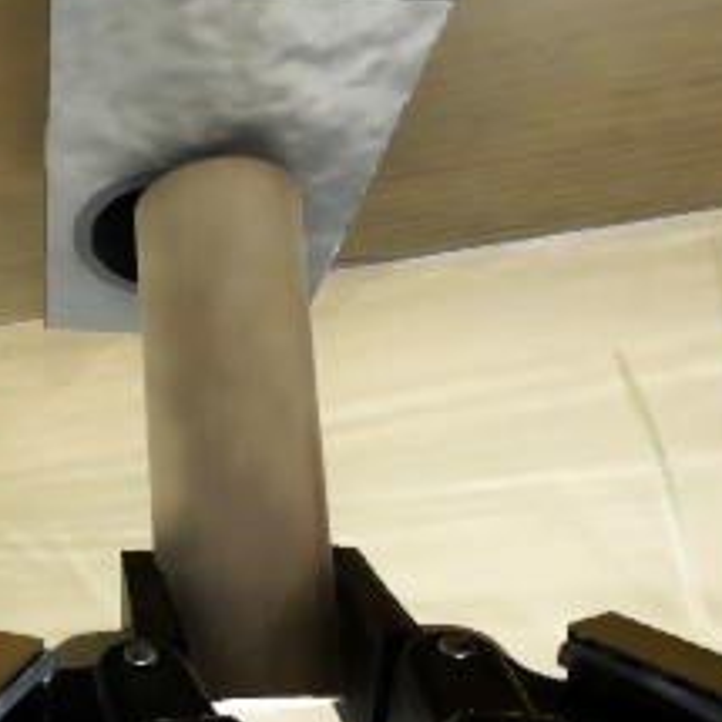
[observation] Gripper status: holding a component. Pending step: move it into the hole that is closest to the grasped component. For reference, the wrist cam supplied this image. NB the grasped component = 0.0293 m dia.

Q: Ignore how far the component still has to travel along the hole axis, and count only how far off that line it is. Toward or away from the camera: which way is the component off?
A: Toward the camera
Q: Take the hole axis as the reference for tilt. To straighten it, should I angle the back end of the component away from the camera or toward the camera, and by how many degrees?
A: Toward the camera, 7 degrees
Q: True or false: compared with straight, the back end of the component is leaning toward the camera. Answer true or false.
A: false
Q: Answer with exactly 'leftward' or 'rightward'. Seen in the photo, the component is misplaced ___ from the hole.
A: rightward
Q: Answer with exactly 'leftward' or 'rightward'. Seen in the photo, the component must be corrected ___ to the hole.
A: leftward
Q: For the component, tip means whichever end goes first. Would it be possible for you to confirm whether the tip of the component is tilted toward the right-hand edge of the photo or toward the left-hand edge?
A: It is tilted toward the left-hand edge.
